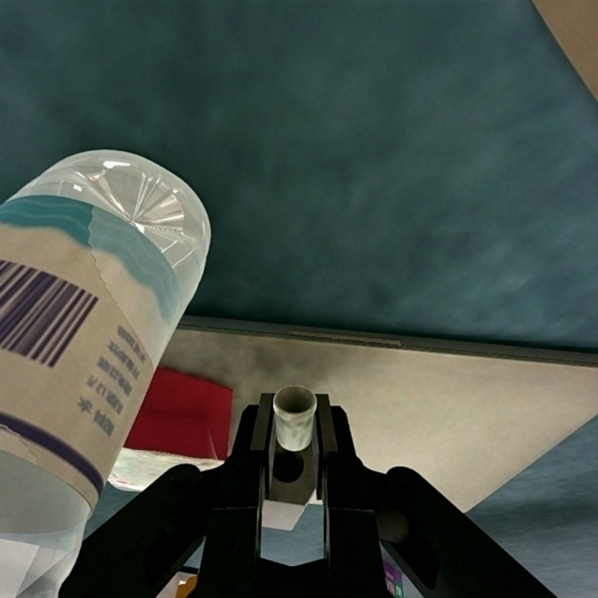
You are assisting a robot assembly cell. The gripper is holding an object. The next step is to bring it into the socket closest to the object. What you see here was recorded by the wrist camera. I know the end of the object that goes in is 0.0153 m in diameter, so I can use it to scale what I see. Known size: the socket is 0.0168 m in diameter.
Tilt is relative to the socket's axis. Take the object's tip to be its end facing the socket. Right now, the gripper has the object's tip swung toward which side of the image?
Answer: Right
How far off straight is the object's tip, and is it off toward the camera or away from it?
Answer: 12.5°, toward the camera
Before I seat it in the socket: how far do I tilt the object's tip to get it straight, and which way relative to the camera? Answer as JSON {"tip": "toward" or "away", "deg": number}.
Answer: {"tip": "away", "deg": 12.5}
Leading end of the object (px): [294, 438]
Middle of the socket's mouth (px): [286, 463]
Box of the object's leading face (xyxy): [277, 425, 311, 453]
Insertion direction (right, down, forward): [-0.17, 0.73, 0.66]
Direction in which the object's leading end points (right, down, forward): [-0.02, 0.89, 0.45]
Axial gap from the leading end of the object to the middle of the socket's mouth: 2.52 cm
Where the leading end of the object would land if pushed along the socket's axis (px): [285, 463]
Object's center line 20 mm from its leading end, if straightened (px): [302, 414]
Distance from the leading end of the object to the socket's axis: 0.04 cm
